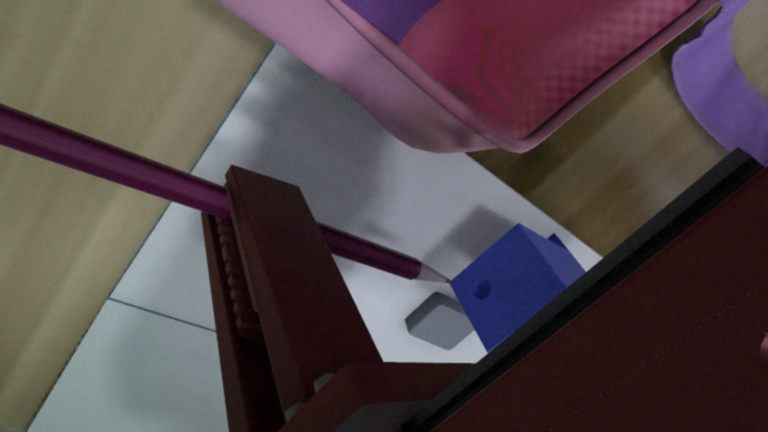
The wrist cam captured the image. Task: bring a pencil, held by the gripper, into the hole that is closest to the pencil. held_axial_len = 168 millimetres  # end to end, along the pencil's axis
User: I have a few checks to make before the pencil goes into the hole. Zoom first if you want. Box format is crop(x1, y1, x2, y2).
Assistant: crop(400, 240, 510, 350)
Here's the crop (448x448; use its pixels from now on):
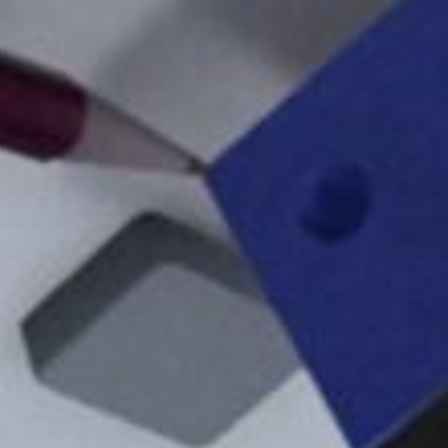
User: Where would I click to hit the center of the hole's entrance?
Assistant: [332, 198]
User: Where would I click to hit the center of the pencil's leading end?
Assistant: [211, 172]
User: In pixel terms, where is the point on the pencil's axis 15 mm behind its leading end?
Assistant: [104, 135]
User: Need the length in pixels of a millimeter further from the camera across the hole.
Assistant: 8.2
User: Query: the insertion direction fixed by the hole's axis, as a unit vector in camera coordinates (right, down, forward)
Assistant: [0.68, 0.28, 0.68]
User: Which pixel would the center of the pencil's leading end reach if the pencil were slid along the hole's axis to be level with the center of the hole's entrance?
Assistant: [332, 210]
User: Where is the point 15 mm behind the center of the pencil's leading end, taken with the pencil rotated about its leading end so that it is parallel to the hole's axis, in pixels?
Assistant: [116, 143]
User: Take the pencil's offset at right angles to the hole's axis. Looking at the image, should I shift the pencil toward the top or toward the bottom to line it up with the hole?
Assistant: Shift it toward the top of the image.
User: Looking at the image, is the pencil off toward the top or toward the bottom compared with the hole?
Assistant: It's off toward the bottom of the image.
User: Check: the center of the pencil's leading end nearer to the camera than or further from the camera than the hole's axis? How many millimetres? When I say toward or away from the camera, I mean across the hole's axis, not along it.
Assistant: 0.3 mm nearer
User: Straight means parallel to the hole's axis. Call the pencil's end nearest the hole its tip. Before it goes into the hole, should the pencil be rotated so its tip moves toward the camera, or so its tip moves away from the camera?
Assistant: It should be rotated so its tip moves away from the camera.
